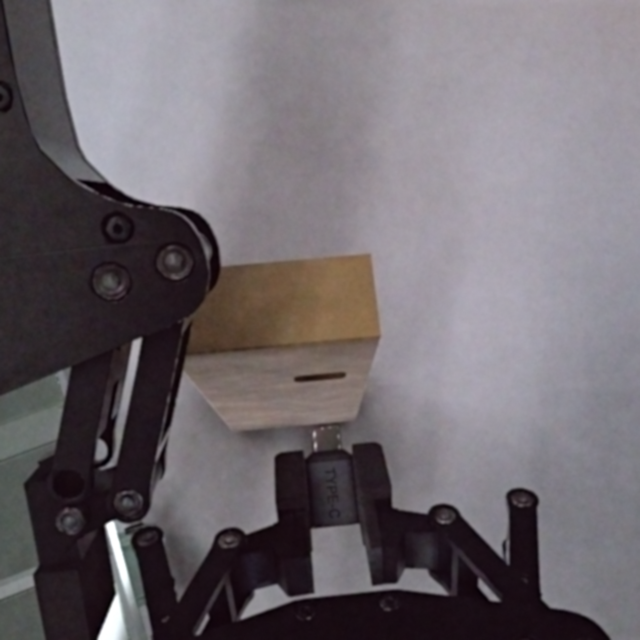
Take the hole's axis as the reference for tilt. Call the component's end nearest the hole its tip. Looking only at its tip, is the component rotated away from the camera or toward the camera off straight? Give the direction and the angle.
Away from the camera, 3°
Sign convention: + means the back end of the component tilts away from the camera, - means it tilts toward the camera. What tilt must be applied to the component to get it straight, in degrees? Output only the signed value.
+3
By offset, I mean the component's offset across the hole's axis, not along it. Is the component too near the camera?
No
